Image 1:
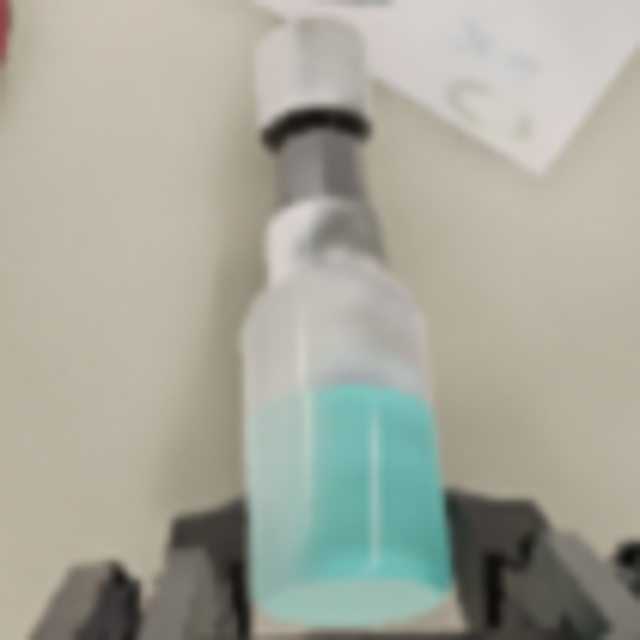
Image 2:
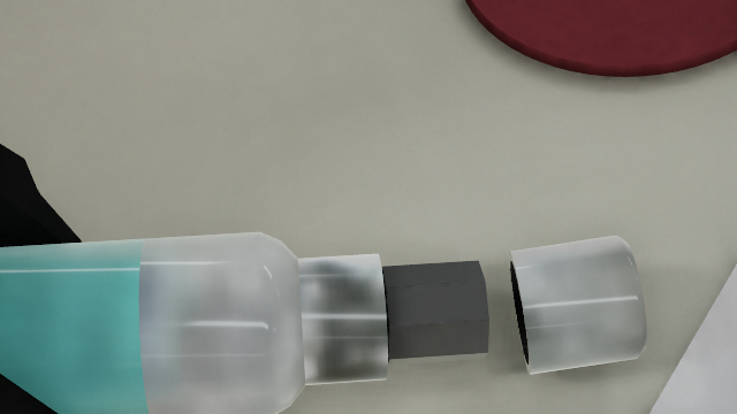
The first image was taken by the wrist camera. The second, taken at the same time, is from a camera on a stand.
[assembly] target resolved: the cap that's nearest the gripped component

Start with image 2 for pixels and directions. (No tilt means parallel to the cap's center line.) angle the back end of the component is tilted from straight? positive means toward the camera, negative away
+7°
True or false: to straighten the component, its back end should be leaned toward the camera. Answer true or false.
false
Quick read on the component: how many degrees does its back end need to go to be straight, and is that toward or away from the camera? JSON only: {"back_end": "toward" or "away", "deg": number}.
{"back_end": "away", "deg": 7}
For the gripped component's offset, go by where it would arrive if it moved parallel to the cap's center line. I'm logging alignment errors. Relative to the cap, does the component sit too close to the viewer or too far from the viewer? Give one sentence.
It sits too close to the viewer.
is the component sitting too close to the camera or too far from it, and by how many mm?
too close to the camera, 3.0 mm
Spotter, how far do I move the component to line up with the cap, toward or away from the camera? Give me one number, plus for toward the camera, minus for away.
-3.0 mm
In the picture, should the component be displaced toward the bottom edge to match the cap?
Yes
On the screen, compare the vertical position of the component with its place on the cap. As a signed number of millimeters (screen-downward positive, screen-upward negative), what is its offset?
-1.7 mm
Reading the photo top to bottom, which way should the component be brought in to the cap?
Toward the bottom
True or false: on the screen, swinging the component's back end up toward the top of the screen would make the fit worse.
True
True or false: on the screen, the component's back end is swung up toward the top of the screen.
True
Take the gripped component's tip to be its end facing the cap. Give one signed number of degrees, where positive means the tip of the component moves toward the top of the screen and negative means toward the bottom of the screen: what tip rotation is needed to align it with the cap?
5
